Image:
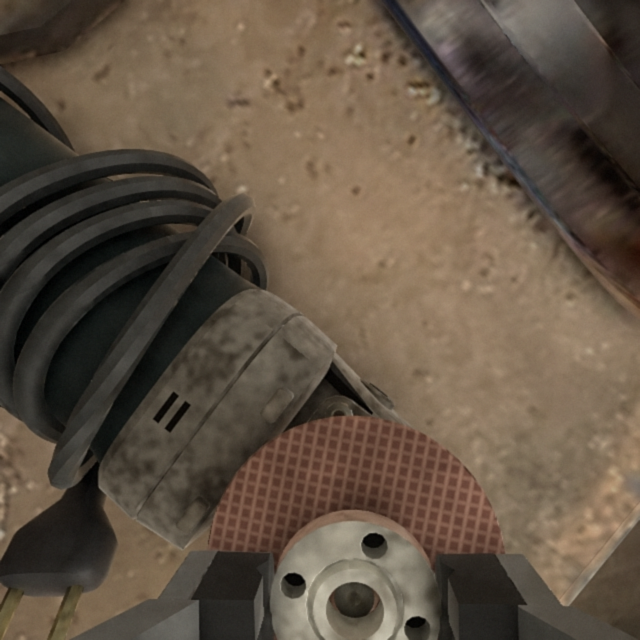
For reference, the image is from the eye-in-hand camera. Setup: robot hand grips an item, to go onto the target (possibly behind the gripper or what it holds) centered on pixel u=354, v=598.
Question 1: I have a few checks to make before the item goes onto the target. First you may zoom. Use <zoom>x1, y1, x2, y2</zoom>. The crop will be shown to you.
<zoom>240, 380, 500, 640</zoom>
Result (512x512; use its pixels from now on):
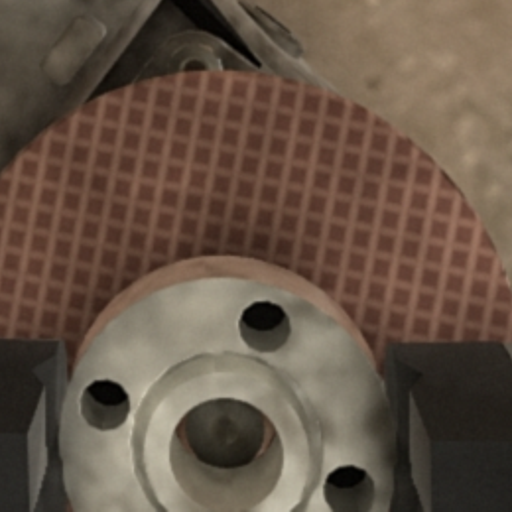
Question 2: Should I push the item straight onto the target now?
Not yet. Move the item 2.2 mm farther from the camera. Then guide it straight on.
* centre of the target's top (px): [224, 429]
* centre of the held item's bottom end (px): [225, 415]
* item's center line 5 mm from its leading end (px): [226, 448]
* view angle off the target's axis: 30 degrees
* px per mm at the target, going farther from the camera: 10.6
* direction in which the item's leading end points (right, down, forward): [0.06, 0.01, 1.00]
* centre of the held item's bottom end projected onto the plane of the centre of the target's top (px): [225, 406]
